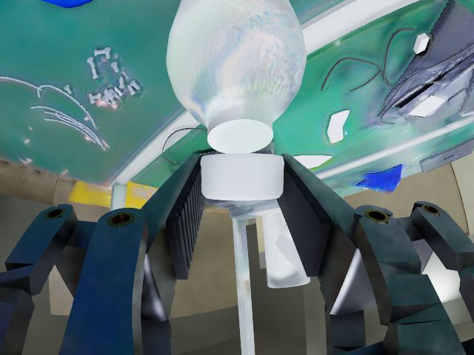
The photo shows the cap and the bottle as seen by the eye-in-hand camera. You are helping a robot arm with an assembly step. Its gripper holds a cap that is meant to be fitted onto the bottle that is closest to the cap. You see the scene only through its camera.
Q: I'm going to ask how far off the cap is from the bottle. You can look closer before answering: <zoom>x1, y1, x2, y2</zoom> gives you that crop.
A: <zoom>210, 70, 360, 220</zoom>
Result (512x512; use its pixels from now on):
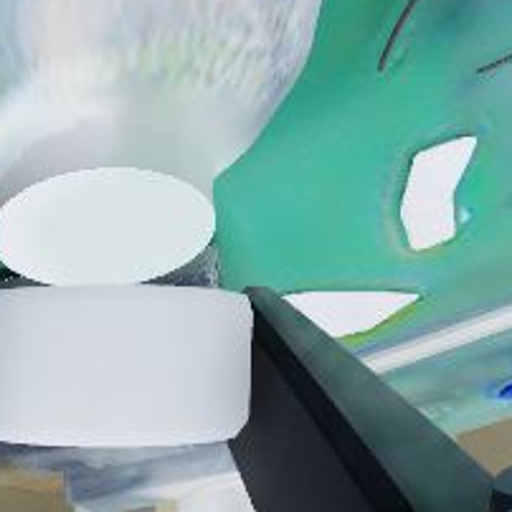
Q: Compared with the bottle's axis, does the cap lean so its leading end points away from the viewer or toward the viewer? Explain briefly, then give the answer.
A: If it were straight, the cap would be seen about 63° from end-on
It's seen about 85° from end-on
Its tail end leans 85 - 63 = 22° away from the viewer, so its leading end points toward the viewer
Final answer: toward
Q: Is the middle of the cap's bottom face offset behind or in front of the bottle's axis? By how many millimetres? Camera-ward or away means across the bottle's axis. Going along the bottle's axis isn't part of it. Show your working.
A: Leading end at (109, 299), bottle at (103, 235)
Gap along the axis ≈ 9.7 mm
Pushed straight on, it lands at (103, 234)
Its miss has a component of 0.6 px toward the viewer
Scale that way ≈ 3.94 px/mm
Offset = 0.6 / 3.94 = 0.2 mm
Final answer: in front, 0.2 mm
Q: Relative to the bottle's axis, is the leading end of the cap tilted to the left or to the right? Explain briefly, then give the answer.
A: Leading end at (109, 299)
10 mm back along its center line: (109, 378)
If it were straight, that would be at (115, 372)
The difference has a component of 6.9 px to the left
At about 8.07 px/mm, that's 6.9 / 8.07 = 0.9 mm
Its tail end leans asin(0.9 / 10) = 5° that way, so its leading end points to the right
Final answer: right
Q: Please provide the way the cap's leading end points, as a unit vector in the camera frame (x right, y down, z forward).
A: [0.00, -1.00, 0.00]
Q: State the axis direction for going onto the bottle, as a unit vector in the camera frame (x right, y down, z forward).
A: [-0.07, -0.93, 0.37]
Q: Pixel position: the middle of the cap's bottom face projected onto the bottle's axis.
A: (109, 299)
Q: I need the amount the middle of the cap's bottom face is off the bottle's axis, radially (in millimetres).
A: 0.2 mm
